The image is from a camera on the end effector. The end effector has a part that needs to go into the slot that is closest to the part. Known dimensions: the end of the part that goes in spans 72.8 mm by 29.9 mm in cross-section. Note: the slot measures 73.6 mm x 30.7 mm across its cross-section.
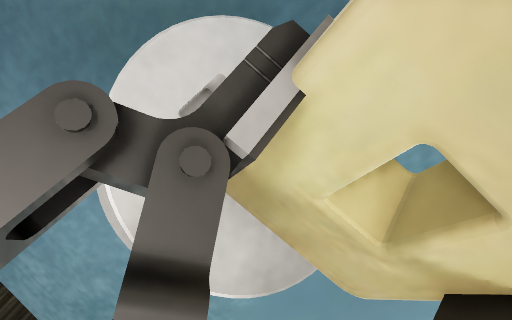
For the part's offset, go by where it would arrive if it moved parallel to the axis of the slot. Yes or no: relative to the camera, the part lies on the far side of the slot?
No

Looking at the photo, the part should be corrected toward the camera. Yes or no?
No

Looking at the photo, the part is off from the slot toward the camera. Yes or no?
Yes

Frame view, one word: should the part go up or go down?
up

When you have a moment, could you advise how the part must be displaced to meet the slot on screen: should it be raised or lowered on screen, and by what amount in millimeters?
Raised, 27.5 mm

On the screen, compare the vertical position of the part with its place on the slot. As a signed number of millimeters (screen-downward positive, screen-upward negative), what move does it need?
-27.5 mm

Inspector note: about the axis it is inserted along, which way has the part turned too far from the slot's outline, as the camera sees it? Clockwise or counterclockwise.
counterclockwise

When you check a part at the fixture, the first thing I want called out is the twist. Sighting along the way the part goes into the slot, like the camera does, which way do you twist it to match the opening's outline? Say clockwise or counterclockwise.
clockwise

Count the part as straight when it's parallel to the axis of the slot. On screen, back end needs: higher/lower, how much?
Lower, 9°

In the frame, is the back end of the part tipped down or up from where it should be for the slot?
up

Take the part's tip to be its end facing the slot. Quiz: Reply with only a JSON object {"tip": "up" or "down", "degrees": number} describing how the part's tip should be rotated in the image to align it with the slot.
{"tip": "up", "degrees": 9}
